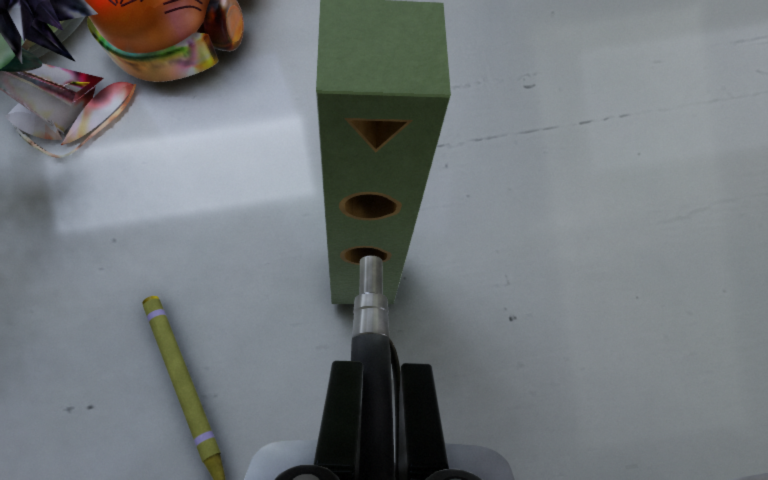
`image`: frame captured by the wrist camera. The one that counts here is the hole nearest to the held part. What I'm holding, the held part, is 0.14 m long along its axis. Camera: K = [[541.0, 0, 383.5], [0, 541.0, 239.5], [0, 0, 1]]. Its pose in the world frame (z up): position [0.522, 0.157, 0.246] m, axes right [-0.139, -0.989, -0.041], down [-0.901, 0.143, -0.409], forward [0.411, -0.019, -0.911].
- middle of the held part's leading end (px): (371, 259)
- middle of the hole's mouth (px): (370, 206)
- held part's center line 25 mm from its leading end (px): (370, 350)
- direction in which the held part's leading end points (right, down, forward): [-0.01, -0.89, 0.46]
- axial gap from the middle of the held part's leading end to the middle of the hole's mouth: 0.0219 m
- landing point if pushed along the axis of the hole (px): (370, 189)
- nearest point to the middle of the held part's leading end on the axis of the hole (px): (370, 273)
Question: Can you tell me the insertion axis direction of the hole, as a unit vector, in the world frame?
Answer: [0.99, -0.12, 0.00]
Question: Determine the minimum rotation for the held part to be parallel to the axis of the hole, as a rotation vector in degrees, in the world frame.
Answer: [0, -3, 0]
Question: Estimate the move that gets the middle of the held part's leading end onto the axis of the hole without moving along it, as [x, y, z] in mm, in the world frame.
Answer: [0.1, 0.8, -10.8]
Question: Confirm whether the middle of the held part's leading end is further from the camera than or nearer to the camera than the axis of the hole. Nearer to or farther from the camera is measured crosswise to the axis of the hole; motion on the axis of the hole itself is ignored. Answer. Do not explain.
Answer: nearer
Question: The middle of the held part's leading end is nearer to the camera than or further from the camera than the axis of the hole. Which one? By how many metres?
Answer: nearer, 0.0108 m
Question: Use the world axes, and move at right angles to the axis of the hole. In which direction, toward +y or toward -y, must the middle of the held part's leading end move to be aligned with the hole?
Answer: +y
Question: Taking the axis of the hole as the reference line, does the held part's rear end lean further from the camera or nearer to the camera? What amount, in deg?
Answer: nearer, 3°
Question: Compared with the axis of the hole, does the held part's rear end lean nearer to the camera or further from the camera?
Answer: nearer
